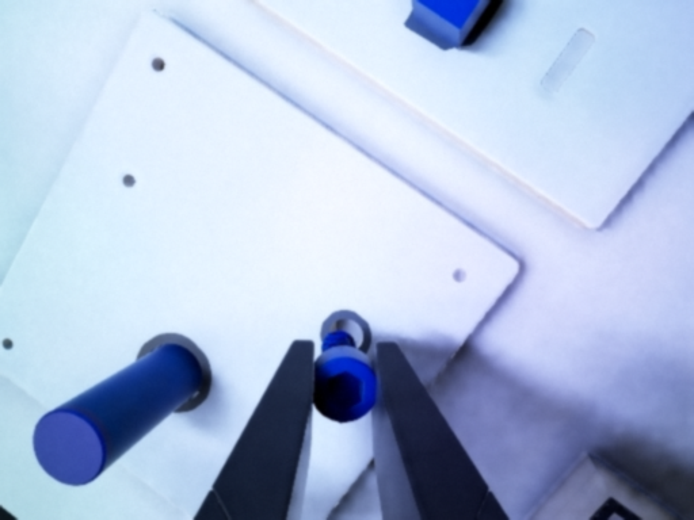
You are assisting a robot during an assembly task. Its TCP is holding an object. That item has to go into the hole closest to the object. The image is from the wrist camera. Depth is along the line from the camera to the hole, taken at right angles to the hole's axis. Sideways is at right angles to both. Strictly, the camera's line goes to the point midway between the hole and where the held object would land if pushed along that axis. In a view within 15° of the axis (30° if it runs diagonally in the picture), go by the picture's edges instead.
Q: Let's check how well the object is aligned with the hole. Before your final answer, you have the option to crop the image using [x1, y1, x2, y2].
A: [250, 280, 390, 420]
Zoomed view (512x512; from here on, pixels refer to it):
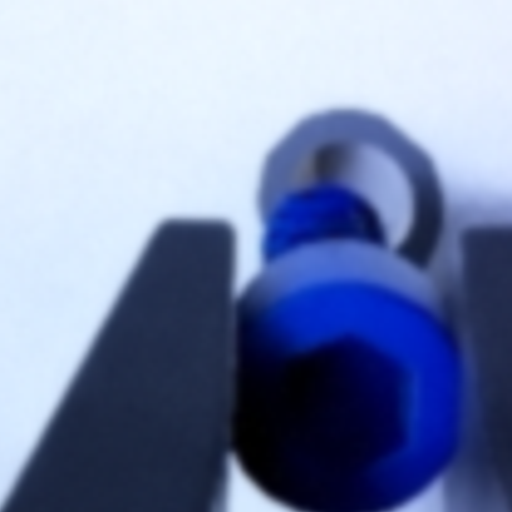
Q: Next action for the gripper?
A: Tilt the object's back end 10° to the left and 8° away from the viewer, pivoting on its leading end. Then guide it straight in.
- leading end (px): (323, 243)
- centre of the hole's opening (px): (350, 204)
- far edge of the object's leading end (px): (293, 297)
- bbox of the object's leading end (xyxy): [261, 182, 385, 304]
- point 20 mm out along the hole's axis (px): (290, 301)
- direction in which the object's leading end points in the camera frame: [-0.05, -0.12, 0.99]
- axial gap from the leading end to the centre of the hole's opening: 8.0 mm
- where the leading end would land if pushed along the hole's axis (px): (345, 207)
